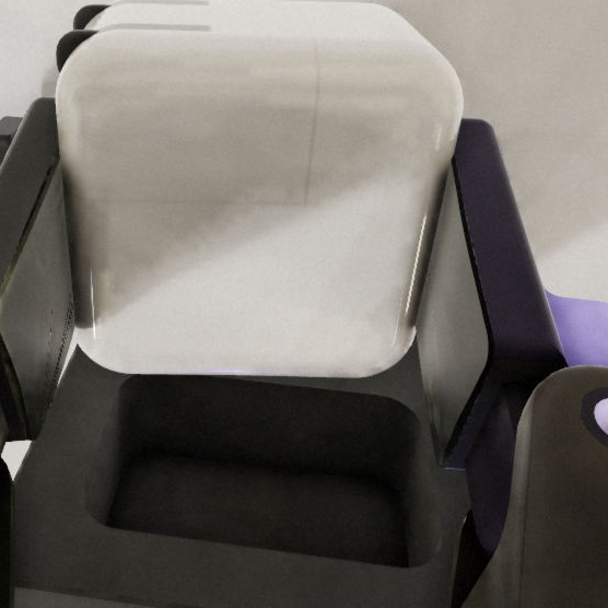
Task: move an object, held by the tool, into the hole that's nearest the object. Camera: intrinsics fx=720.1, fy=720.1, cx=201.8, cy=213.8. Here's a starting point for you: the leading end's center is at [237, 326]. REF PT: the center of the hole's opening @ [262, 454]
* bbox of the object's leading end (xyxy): [94, 276, 388, 387]
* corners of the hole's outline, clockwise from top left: [125, 366], [416, 399], [449, 574], [70, 522]
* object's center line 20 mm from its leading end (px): [245, 206]
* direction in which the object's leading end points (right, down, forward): [-0.03, 0.88, 0.48]
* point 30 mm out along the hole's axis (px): [278, 280]
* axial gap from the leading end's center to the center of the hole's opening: 15 mm
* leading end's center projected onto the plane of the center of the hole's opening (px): [232, 405]
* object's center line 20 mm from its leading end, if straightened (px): [245, 205]
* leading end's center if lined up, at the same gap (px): [270, 371]
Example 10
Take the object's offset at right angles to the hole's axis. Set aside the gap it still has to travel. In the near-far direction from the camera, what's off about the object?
It's too far from the camera.
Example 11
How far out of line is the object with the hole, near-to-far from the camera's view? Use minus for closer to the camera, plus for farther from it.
+9 mm
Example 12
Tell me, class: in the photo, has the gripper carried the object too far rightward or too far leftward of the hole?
It has carried it too far leftward.
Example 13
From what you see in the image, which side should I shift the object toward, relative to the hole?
The right
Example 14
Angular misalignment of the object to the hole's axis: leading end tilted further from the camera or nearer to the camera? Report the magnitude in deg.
1 degree further
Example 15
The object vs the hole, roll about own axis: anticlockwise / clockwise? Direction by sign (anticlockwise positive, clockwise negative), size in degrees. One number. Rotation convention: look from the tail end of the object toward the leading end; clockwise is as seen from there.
+8
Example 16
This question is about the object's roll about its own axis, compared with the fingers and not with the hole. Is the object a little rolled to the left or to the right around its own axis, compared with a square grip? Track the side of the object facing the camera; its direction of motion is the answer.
right
